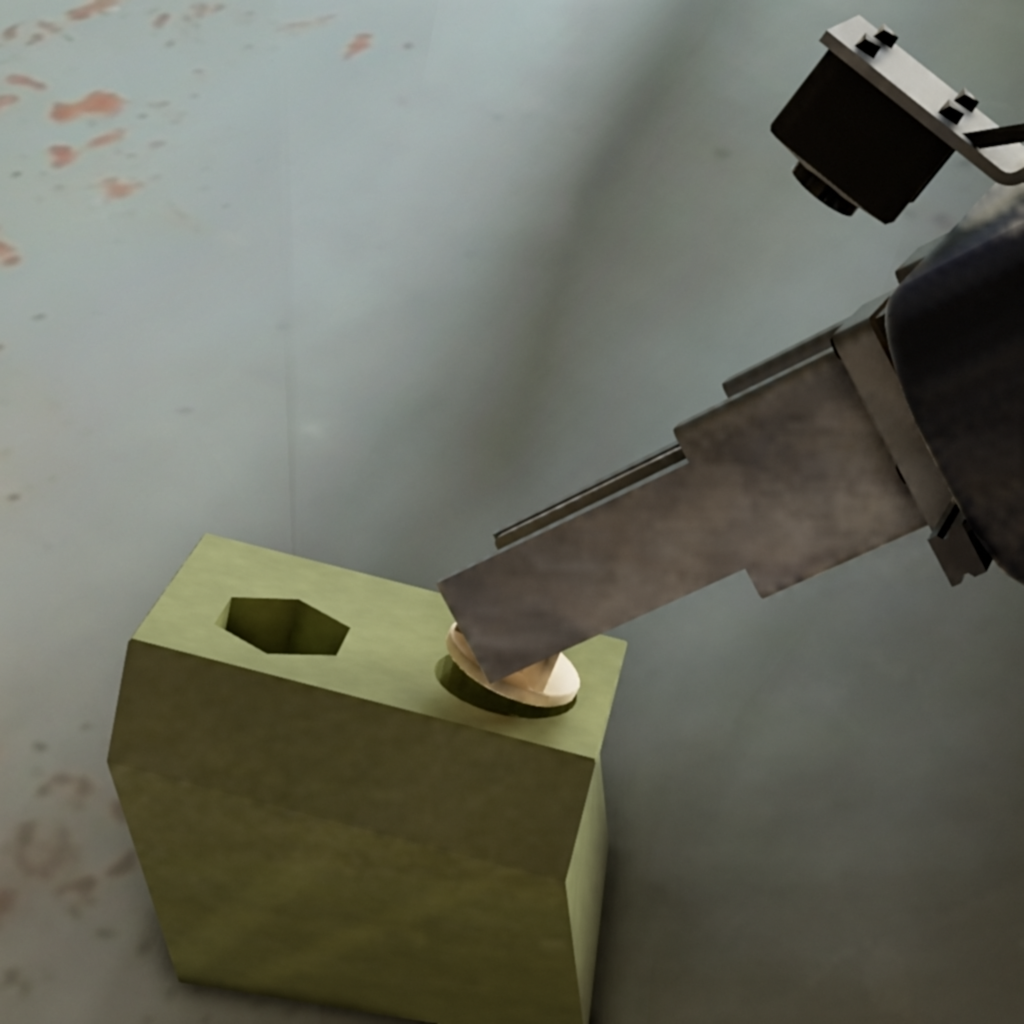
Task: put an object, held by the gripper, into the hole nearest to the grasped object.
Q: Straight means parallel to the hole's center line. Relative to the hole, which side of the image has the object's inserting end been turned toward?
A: Left
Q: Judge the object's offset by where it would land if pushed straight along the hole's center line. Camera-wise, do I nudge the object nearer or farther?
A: farther
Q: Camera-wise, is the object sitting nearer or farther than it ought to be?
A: nearer
